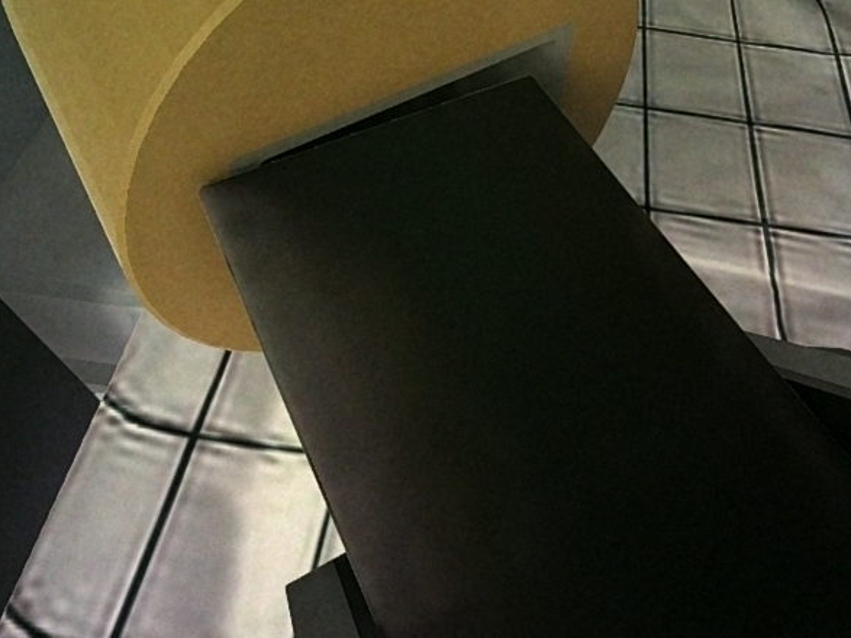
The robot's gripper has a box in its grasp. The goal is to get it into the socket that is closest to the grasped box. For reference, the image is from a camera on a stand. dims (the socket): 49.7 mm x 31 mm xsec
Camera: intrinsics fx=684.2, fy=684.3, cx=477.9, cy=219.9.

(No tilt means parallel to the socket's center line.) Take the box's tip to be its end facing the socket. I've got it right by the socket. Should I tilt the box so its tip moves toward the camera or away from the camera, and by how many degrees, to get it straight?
Tip toward the camera, 1.9°
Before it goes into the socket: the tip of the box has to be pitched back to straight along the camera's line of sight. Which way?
Toward the lens
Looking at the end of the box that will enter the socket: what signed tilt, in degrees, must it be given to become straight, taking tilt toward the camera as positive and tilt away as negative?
1.9°
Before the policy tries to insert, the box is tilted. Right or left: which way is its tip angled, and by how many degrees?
Right, 5.4 degrees
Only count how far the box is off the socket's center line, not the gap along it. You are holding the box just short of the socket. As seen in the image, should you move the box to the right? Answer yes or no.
Yes
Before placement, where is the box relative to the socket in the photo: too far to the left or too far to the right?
It's too far to the left.
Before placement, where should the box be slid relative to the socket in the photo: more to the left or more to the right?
It should be slid more to the right.
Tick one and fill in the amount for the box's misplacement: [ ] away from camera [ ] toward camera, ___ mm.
Toward camera, 5.7 mm
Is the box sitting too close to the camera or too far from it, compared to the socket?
Too close
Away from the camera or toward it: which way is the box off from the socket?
toward
